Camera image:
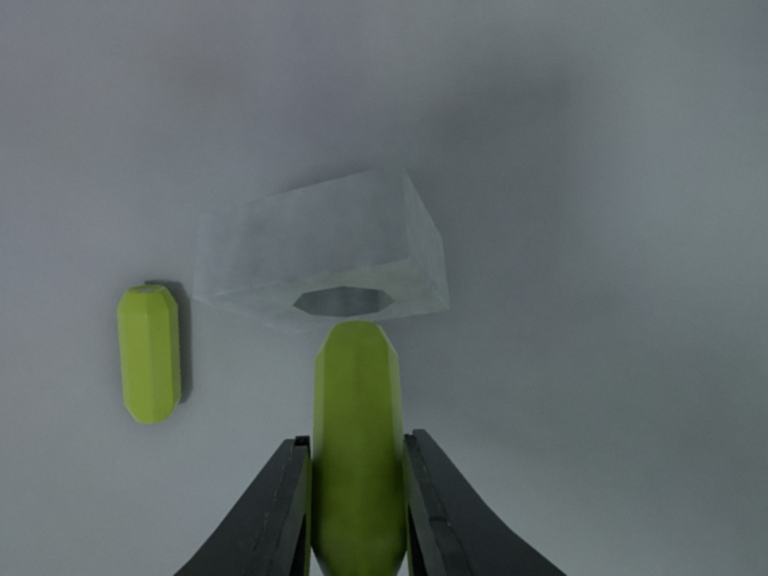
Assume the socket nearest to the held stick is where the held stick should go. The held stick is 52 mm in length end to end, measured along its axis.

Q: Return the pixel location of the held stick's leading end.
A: [356, 330]

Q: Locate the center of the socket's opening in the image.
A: [344, 303]

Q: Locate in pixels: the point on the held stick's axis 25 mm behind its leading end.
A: [358, 433]

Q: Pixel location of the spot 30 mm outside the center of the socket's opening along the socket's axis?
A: [348, 433]

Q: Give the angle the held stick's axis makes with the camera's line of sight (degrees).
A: 66 degrees

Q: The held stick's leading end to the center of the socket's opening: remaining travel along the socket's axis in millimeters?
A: 5.7 mm

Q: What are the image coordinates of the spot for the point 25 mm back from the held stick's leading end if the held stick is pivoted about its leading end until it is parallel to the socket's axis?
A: [360, 435]

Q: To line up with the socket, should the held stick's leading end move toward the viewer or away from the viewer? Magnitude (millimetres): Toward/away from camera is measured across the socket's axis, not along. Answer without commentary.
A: toward, 4.5 mm

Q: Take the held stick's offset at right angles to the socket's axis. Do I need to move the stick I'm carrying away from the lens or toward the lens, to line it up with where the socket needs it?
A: I need to move it toward the lens.

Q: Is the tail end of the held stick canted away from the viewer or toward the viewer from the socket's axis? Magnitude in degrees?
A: toward, 10 degrees

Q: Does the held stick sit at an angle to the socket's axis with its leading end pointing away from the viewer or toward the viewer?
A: away

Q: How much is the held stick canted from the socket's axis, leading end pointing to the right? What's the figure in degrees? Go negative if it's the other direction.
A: 1
